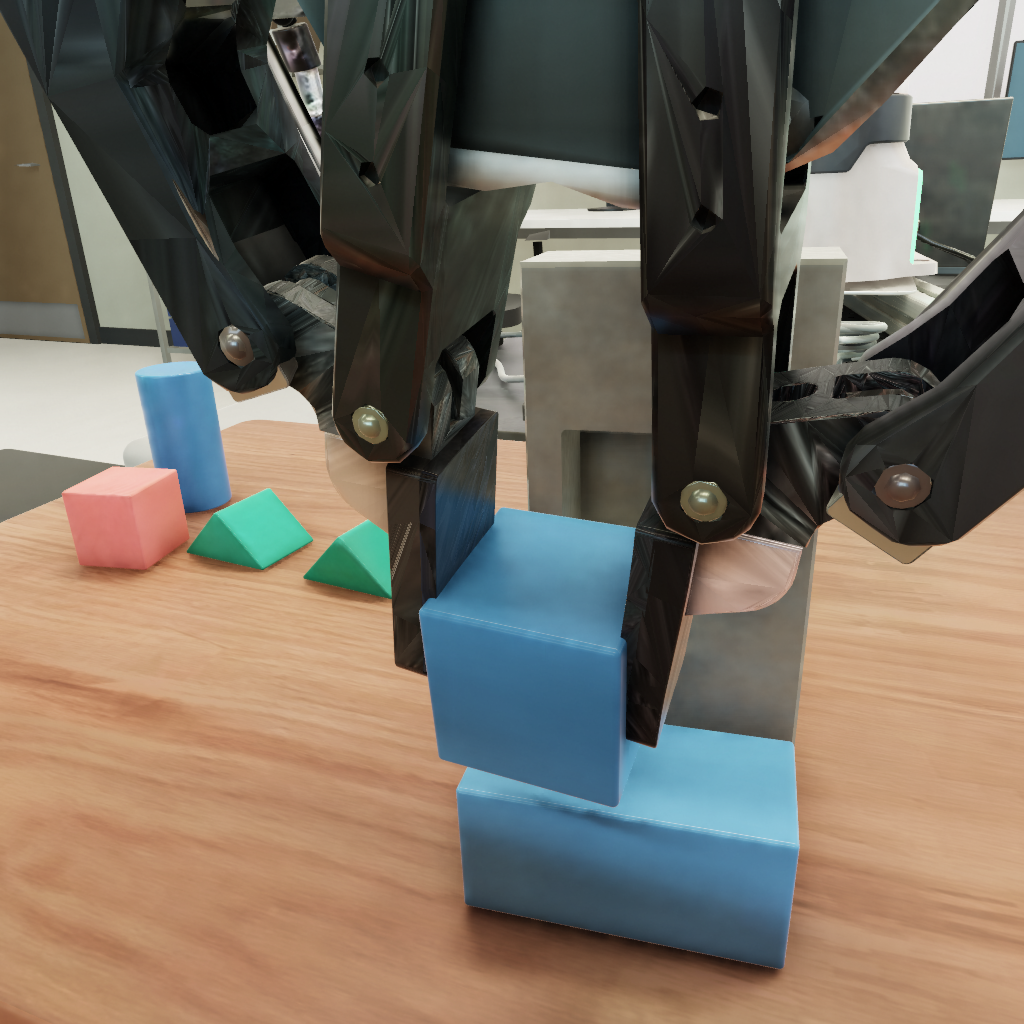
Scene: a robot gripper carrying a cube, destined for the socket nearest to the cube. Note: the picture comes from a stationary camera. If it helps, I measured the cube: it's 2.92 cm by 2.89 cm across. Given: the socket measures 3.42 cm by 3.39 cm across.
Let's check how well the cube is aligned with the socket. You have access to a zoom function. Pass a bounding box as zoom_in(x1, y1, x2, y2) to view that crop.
zoom_in(450, 370, 860, 780)
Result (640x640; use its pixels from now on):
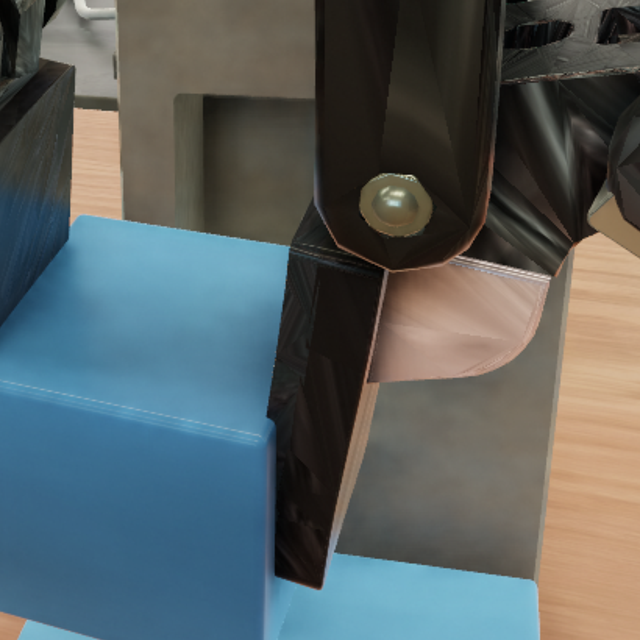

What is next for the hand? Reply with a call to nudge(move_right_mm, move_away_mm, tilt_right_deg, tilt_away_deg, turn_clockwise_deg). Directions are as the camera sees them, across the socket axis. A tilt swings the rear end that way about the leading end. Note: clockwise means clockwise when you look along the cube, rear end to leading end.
nudge(4.4, -1.7, 3, -10, -2)

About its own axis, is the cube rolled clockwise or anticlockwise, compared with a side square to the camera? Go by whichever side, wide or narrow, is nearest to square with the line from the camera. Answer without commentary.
Anticlockwise

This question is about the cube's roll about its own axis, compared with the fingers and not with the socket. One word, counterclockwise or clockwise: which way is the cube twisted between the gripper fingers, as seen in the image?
counterclockwise

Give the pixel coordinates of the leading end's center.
(210, 345)

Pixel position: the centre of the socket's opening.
(301, 223)

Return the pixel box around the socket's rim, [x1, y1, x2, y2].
[173, 92, 443, 352]

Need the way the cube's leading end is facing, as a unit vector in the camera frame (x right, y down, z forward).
[0.38, -0.49, 0.79]

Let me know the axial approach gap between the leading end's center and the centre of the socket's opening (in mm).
35.8

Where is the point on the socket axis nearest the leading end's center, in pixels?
(253, 349)

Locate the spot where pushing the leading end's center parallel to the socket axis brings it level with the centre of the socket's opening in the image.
(265, 222)

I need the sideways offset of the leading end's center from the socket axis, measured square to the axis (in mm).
4.7
